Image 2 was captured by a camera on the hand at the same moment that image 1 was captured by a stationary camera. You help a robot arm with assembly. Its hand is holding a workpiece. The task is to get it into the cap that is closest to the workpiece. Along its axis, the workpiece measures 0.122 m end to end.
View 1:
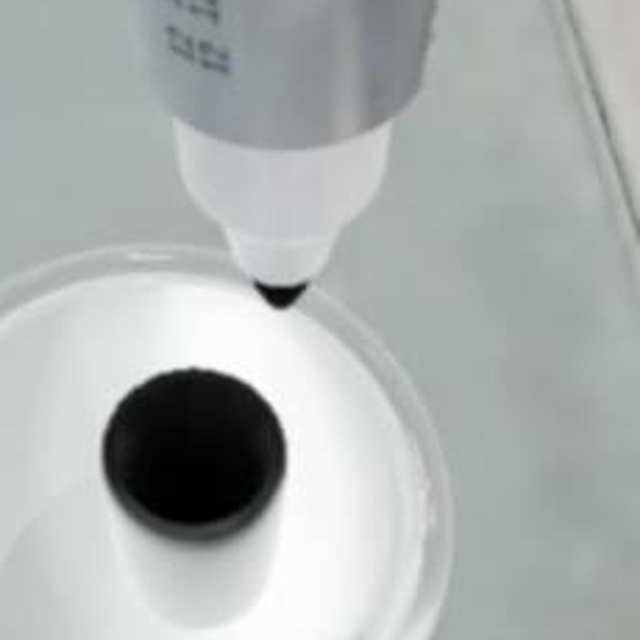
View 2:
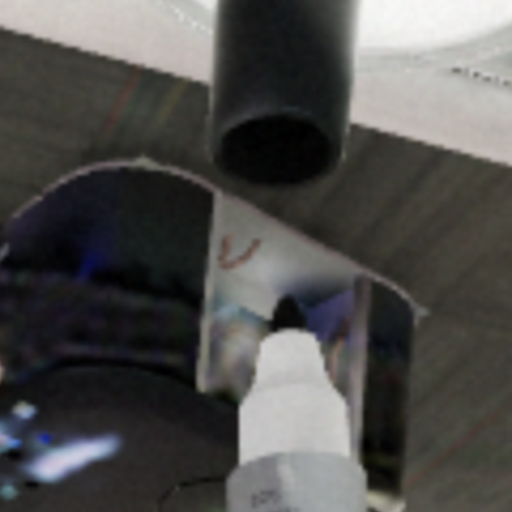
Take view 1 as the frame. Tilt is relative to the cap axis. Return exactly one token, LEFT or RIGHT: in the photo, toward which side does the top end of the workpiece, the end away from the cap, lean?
LEFT
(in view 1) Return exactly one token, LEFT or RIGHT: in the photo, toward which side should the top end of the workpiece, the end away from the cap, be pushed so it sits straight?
RIGHT
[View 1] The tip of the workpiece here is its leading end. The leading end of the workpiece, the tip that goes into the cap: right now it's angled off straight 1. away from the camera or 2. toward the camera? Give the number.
2
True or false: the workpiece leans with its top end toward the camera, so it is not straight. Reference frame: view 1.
False
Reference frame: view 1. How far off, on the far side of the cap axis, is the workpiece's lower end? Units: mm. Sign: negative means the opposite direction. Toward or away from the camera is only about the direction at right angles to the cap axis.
+6.9
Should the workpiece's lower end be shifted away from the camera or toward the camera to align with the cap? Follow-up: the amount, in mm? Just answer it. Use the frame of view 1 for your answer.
Toward, 6.9 mm
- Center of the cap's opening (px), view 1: (194, 449)
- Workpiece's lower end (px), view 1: (280, 302)
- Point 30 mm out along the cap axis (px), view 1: (187, 264)
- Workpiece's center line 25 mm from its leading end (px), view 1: (283, 23)
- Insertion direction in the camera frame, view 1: [-0.07, 0.33, 0.94]
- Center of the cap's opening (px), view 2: (275, 151)
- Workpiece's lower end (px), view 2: (286, 297)
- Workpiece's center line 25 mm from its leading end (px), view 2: (296, 486)
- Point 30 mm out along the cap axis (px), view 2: (256, 378)
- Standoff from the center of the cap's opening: 14.1 mm
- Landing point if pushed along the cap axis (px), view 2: (294, 196)
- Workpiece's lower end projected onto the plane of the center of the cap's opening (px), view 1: (269, 381)
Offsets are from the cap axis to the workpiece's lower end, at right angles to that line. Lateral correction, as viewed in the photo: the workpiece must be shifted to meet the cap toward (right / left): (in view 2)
Left
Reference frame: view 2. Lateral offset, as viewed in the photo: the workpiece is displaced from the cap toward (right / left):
Right
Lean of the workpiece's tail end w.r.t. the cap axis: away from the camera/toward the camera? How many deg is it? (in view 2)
0°
